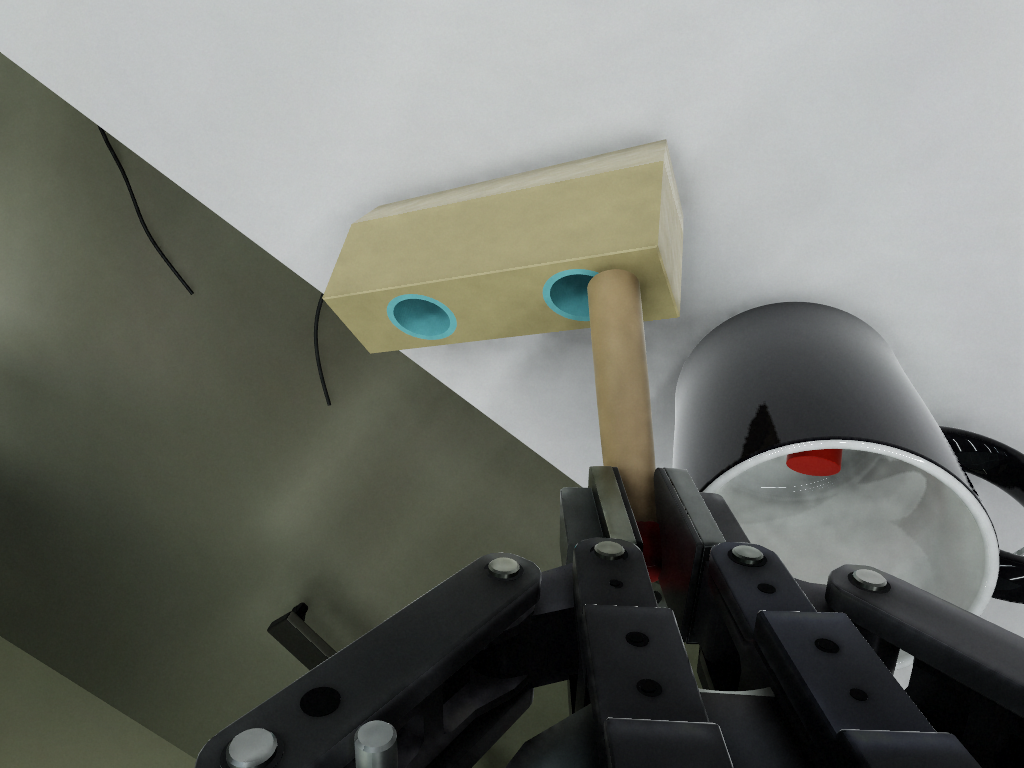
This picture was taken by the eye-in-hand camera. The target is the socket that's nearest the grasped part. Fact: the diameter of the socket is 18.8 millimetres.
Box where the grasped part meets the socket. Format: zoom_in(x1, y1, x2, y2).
zoom_in(430, 160, 690, 420)
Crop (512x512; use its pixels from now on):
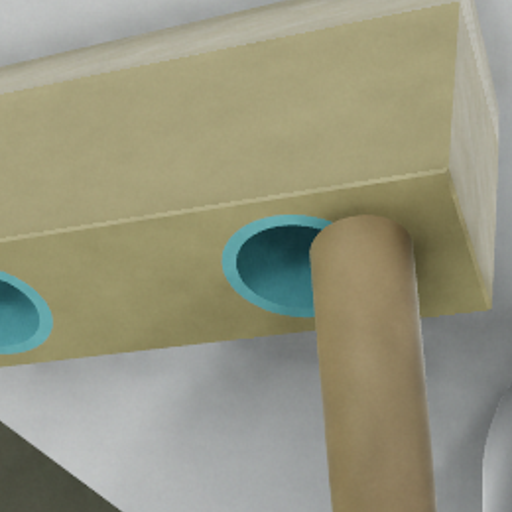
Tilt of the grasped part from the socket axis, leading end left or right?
left
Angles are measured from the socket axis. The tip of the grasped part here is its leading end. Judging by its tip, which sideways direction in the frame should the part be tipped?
Right
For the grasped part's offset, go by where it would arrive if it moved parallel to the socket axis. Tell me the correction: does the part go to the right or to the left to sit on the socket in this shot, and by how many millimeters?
To the left, 8.8 millimeters
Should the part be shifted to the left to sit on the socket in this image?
Yes
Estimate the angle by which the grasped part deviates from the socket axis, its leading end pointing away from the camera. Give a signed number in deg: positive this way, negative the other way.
+1.0
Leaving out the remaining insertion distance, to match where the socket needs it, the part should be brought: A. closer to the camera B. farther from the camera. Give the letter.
B
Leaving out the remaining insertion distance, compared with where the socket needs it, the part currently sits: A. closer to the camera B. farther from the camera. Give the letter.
A
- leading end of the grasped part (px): [361, 250]
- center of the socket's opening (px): [298, 268]
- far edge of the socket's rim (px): [294, 307]
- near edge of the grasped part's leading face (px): [366, 215]
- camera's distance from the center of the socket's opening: 21.6 cm
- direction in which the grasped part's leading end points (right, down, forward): [0.01, -0.82, 0.57]
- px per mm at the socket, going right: 6.7
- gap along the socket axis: 1.9 mm
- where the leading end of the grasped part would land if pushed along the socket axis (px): [362, 241]
